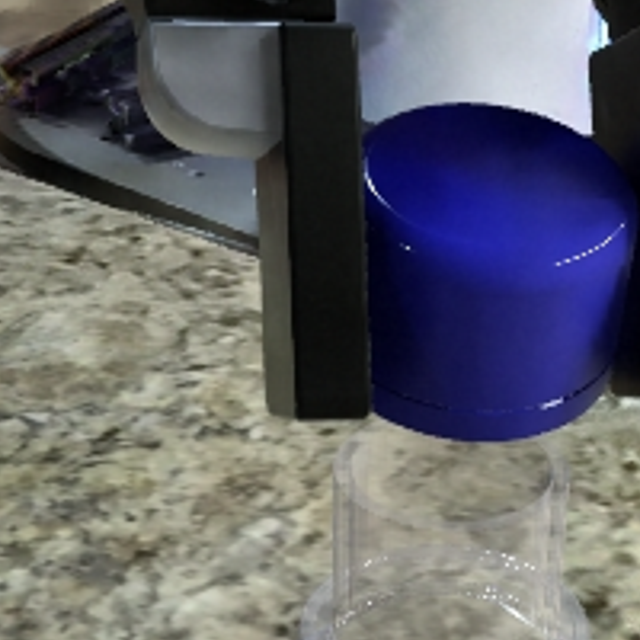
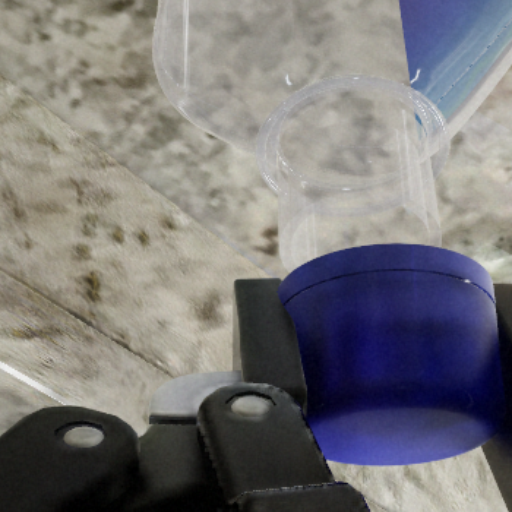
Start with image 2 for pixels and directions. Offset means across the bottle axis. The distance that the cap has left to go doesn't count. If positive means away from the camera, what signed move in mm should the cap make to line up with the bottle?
+3.8 mm
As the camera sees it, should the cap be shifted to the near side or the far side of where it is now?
the far side
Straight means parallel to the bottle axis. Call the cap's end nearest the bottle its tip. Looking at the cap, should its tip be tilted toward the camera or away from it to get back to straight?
away
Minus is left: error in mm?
2.9 mm
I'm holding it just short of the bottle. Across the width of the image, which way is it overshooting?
To the right.
